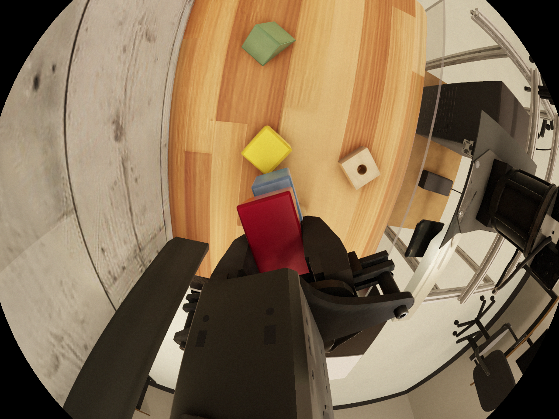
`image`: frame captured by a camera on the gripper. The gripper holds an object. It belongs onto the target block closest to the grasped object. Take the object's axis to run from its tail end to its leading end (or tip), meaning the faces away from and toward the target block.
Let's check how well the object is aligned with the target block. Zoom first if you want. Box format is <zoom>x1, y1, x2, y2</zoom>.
<zoom>190, 130, 380, 320</zoom>
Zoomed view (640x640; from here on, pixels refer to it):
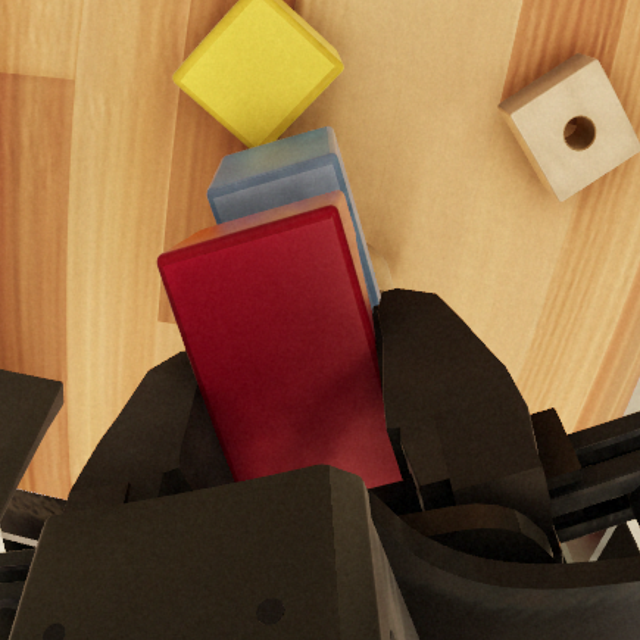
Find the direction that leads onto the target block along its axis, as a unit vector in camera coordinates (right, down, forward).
[0.01, -0.41, 0.91]
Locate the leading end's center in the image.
[313, 355]
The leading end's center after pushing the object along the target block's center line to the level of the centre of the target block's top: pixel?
[313, 325]
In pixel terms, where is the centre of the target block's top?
[312, 304]
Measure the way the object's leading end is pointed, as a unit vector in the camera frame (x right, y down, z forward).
[0.09, -0.21, 0.97]
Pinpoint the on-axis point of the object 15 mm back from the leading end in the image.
[307, 383]
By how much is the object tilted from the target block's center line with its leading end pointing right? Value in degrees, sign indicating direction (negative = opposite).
4.3
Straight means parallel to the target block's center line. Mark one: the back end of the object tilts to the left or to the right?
left
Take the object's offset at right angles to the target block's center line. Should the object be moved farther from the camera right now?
No
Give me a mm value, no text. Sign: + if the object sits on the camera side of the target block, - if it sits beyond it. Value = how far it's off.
-5.0
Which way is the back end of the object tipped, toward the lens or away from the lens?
Toward the lens
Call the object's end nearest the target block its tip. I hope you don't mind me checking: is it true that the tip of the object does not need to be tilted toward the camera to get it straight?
No
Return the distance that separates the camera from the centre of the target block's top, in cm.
14.4 cm
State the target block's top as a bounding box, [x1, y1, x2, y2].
[202, 153, 406, 427]
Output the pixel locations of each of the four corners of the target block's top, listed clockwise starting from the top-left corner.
[202, 192], [337, 153], [406, 400], [291, 427]
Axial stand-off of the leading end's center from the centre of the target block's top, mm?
12.4 mm
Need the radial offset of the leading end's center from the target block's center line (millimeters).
5.0
